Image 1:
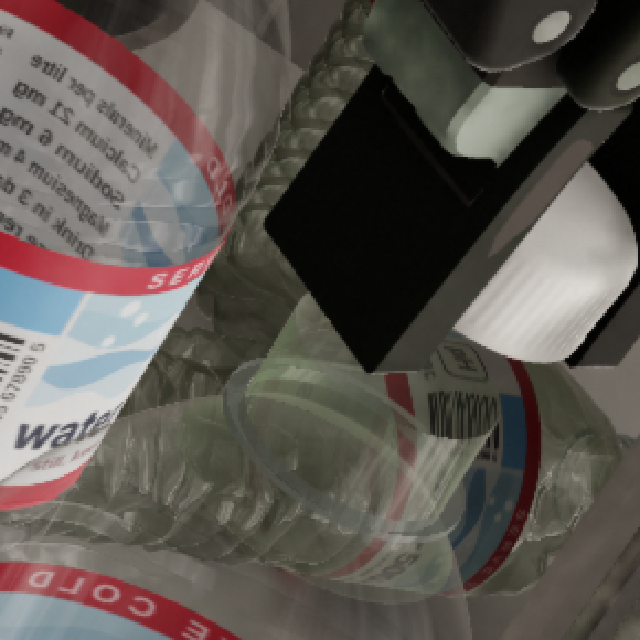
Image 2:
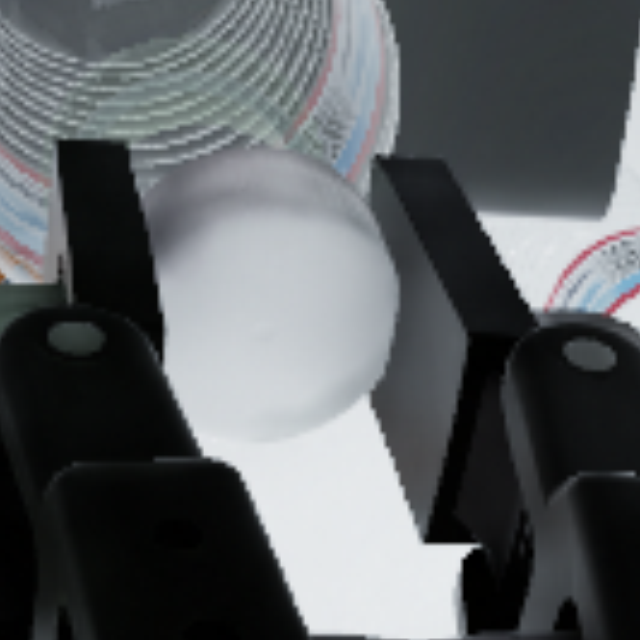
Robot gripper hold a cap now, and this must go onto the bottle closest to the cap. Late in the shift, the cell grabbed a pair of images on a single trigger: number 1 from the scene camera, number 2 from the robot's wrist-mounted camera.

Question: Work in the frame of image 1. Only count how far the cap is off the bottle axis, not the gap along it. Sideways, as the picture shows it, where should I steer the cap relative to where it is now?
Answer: Further left

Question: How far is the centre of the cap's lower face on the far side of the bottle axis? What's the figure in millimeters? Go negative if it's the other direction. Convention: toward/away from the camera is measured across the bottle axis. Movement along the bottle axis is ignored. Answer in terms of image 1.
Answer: 3.6

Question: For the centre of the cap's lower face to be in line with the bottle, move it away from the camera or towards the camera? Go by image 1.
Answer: towards

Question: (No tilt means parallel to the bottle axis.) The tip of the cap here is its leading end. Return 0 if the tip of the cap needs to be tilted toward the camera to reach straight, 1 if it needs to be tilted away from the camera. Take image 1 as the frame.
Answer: 0

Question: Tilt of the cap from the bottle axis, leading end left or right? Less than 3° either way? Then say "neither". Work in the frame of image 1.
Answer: left

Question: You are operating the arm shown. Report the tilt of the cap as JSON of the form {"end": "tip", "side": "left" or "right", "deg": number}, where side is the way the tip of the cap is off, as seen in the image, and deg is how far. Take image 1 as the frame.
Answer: {"end": "tip", "side": "left", "deg": 6.8}
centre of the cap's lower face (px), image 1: (473, 264)
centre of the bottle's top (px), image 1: (348, 442)
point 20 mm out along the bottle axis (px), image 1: (440, 296)
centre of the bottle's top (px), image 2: (188, 196)
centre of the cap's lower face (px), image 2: (247, 272)
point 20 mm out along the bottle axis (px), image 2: (205, 266)
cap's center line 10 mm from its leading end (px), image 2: (262, 326)
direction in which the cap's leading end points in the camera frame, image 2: [0.00, -0.47, 0.88]
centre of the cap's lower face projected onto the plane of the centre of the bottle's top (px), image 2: (222, 189)
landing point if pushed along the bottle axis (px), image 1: (366, 434)

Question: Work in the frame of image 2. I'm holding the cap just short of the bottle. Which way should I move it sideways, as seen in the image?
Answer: Left.
